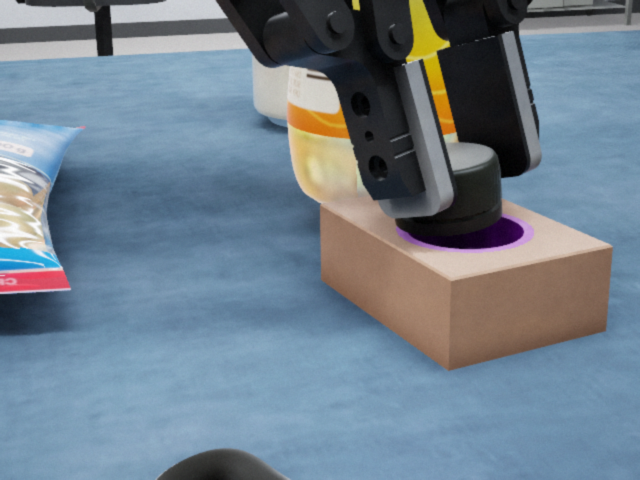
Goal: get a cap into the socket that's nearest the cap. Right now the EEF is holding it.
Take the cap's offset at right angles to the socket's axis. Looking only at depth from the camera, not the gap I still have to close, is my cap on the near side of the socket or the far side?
It's on the far side.
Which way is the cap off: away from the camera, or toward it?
away
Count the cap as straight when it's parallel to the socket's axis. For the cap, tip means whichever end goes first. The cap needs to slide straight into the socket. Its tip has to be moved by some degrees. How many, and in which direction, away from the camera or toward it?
3 degrees, toward the camera.
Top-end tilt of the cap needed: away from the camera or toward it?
The top end needs tilting 3° away from the camera.
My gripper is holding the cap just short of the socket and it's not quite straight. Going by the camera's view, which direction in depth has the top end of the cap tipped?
Toward the camera
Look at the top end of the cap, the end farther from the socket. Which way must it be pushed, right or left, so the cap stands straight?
Right
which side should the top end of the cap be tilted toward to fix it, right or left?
right
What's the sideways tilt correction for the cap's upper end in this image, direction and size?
Right, 6°
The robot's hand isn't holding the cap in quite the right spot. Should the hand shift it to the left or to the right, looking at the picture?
It should shift it to the right.
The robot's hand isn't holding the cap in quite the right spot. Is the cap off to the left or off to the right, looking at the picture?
It's off to the left.
